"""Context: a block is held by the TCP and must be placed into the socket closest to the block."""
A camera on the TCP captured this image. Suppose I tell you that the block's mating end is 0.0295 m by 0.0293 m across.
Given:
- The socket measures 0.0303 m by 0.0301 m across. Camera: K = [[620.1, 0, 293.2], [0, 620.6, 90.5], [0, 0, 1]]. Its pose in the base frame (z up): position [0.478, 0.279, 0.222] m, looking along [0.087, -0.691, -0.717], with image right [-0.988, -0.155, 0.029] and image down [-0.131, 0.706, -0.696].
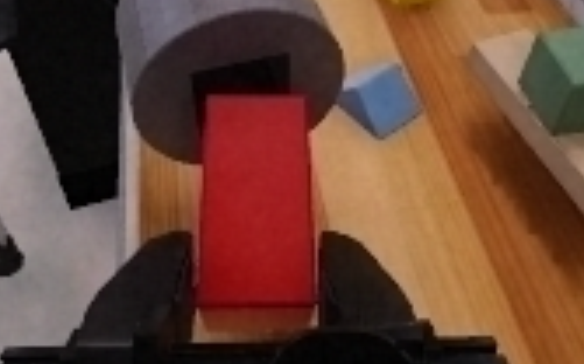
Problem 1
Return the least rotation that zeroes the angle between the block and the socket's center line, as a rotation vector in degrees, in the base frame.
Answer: [11, 5, 15]

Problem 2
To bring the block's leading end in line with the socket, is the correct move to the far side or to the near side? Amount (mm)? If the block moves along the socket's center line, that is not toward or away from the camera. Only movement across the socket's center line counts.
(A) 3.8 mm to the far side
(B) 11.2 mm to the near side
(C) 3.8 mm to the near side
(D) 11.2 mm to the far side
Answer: C

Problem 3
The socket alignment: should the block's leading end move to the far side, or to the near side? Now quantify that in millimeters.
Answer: near side, 3.8 mm

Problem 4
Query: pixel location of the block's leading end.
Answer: (257, 118)

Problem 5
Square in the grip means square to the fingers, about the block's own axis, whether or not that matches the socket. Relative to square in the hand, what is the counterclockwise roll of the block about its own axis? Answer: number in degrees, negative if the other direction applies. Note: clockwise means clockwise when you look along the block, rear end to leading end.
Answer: 0

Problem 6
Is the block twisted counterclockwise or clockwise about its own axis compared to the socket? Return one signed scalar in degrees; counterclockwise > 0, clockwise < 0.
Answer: 0

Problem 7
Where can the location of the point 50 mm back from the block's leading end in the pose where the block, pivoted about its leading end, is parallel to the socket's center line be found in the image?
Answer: (307, 258)

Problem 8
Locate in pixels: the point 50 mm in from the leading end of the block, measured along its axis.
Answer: (256, 281)

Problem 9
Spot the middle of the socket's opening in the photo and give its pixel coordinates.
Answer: (243, 97)

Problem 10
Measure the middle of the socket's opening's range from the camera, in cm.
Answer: 19.5 cm

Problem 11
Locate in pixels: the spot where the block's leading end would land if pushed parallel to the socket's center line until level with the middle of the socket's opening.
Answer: (251, 103)

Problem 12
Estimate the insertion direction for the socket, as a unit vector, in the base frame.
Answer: [0.44, -0.90, 0.00]

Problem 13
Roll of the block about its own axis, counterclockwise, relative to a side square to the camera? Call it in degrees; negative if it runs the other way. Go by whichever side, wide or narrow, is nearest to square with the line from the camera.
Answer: 0

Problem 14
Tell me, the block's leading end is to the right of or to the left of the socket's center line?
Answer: right

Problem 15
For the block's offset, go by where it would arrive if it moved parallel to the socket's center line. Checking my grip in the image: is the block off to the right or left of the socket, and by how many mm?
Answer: Right, 1.9 mm

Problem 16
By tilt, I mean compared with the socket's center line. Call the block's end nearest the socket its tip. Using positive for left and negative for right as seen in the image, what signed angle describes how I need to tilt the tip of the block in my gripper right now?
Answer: 17°

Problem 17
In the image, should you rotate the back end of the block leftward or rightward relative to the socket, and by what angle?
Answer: Rightward, 17°

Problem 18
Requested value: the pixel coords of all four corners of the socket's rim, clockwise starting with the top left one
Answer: (189, 72), (289, 52), (289, 118), (200, 138)

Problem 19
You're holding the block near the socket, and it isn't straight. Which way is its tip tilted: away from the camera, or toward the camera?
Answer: toward

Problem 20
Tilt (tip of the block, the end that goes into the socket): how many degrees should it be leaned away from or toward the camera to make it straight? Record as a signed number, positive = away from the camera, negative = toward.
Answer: 9°

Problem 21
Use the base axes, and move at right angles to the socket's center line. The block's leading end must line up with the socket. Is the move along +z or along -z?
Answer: +z

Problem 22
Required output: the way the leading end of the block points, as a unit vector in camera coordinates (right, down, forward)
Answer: [-0.03, -0.85, 0.53]
